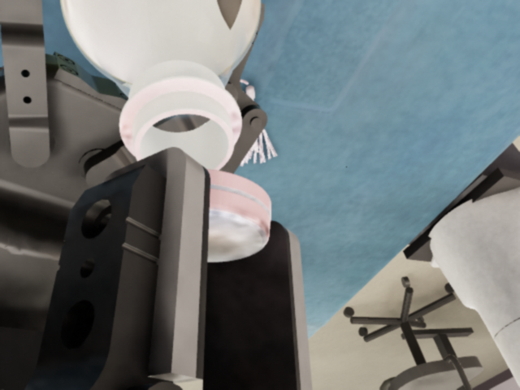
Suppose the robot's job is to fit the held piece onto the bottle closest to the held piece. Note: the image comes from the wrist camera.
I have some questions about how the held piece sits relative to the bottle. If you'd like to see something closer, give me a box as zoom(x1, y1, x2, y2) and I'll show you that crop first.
zoom(110, 40, 360, 290)
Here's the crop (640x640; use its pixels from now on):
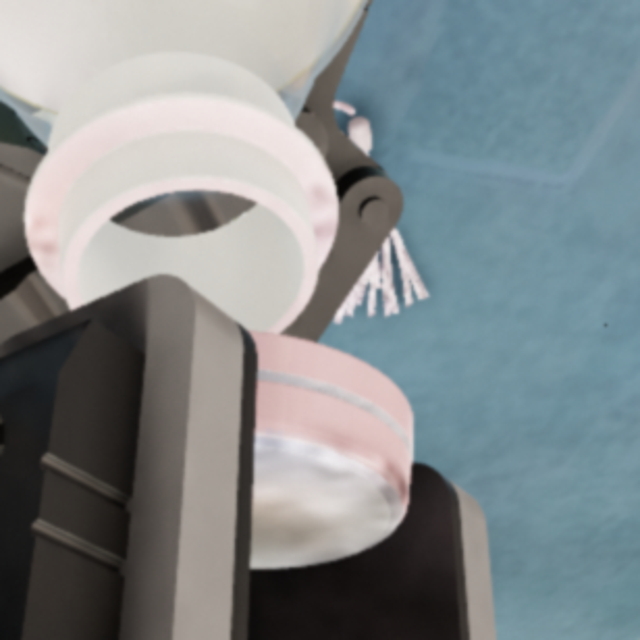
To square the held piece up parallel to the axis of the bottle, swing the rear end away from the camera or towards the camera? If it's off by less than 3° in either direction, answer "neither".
Towards
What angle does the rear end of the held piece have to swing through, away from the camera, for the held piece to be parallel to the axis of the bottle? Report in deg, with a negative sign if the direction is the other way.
-11
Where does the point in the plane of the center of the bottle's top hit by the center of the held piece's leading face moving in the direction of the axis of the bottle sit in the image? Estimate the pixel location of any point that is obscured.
(215, 246)
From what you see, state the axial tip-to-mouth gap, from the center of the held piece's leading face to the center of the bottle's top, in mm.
21.3 mm
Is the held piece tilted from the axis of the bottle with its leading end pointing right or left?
Right
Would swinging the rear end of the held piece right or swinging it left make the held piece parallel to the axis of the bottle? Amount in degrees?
Right, 12°
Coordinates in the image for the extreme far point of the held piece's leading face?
(259, 489)
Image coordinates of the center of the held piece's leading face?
(244, 418)
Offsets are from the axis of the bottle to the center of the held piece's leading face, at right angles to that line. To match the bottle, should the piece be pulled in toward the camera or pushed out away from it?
Pushed out
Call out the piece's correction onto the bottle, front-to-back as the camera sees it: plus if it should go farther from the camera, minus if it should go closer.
+3.8 mm
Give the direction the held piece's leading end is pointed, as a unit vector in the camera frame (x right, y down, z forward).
[0.02, -0.87, 0.49]
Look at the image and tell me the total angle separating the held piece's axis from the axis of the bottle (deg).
16°
